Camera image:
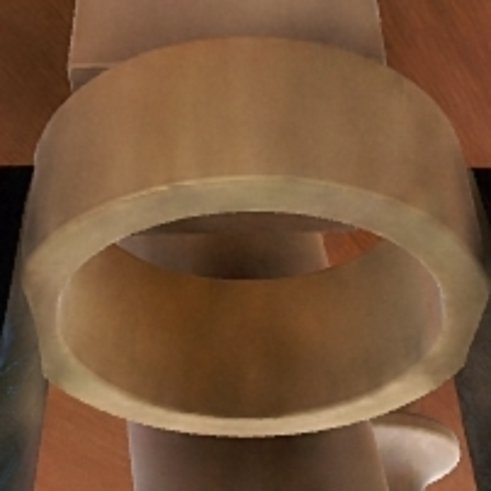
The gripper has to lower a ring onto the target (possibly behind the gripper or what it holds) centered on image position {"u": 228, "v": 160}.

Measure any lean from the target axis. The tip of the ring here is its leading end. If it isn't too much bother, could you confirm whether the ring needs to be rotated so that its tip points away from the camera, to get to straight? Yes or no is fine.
No
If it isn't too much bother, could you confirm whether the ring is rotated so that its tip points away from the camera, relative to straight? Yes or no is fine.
Yes
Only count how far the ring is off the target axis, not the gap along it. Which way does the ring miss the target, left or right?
right
